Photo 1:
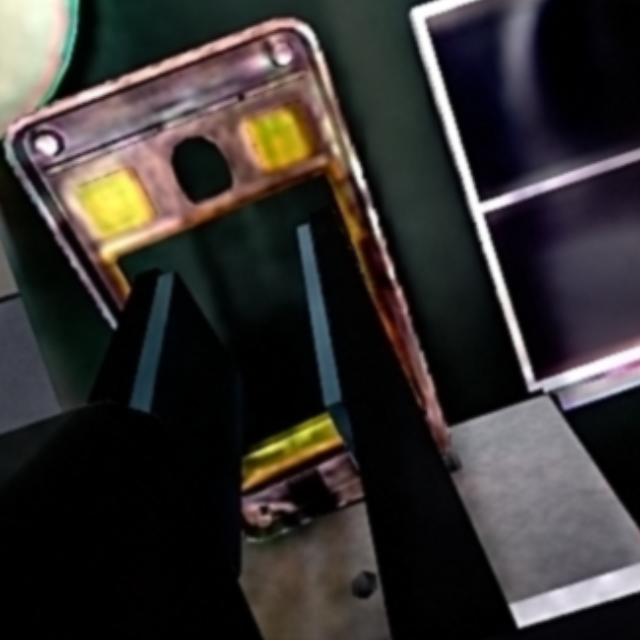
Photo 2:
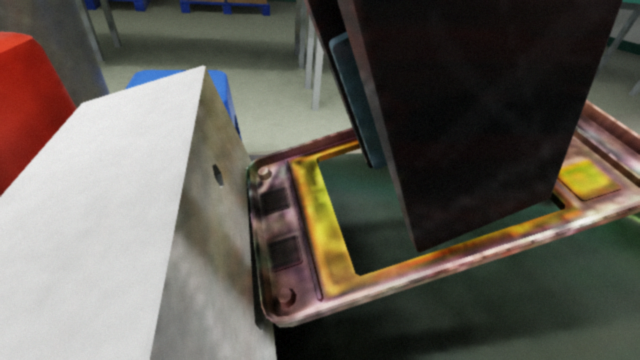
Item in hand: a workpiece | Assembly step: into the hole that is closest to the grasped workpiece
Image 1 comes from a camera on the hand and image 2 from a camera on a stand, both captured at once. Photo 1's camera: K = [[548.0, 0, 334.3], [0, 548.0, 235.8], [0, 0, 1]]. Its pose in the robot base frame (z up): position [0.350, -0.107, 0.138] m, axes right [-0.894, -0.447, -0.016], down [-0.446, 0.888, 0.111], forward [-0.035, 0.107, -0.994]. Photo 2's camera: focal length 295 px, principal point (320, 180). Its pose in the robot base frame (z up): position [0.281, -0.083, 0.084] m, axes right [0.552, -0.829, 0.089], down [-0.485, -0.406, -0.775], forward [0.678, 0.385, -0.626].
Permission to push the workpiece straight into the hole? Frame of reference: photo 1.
Not yet. Roll the workpiece 8.4 deg clockwise, as seen from its rear end. Then slide it straight in.

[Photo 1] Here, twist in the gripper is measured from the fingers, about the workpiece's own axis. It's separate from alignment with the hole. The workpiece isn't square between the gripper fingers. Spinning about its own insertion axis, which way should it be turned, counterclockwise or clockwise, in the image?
clockwise

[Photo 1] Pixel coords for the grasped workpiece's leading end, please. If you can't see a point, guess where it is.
(351, 492)

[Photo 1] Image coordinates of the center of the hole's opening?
(351, 494)

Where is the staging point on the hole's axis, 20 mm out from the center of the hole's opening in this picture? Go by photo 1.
(320, 429)

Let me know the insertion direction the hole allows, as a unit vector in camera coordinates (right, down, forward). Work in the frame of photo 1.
[0.33, 0.85, 0.40]

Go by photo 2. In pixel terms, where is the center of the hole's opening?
(253, 232)

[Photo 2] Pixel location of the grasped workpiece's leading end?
(255, 232)

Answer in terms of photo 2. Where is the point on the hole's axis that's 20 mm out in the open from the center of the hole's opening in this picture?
(326, 208)

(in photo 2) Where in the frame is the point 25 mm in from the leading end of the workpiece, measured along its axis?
(347, 202)

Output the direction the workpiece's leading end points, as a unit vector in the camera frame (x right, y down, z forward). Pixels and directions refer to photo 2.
[-0.95, 0.31, -0.01]

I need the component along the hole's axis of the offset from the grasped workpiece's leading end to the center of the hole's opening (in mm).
0

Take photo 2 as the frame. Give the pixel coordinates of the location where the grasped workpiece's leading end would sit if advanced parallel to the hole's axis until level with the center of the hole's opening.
(253, 233)

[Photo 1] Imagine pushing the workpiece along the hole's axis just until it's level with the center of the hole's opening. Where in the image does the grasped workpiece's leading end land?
(352, 494)
